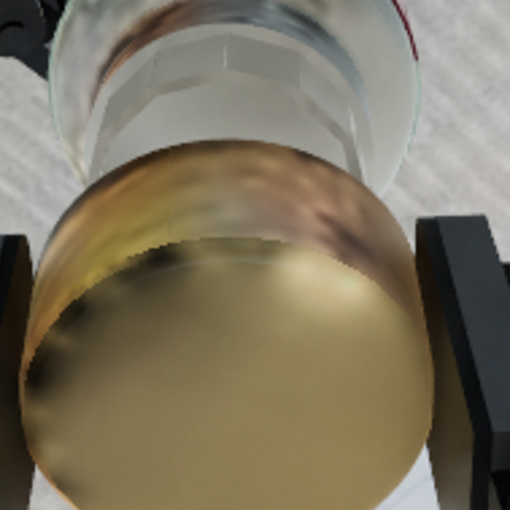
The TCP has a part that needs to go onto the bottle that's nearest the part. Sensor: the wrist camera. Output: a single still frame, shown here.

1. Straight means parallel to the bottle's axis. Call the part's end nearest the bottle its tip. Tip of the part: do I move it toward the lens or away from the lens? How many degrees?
Away from the lens, 8°
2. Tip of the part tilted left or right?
Left
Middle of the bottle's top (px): (226, 204)
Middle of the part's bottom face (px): (229, 303)
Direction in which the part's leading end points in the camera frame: [-0.08, -0.53, 0.84]
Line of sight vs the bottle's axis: 24 deg
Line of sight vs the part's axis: 36 deg
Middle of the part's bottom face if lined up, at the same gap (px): (219, 305)
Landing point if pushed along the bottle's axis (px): (234, 202)
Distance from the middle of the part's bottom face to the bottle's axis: 1.0 mm
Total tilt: 8 deg
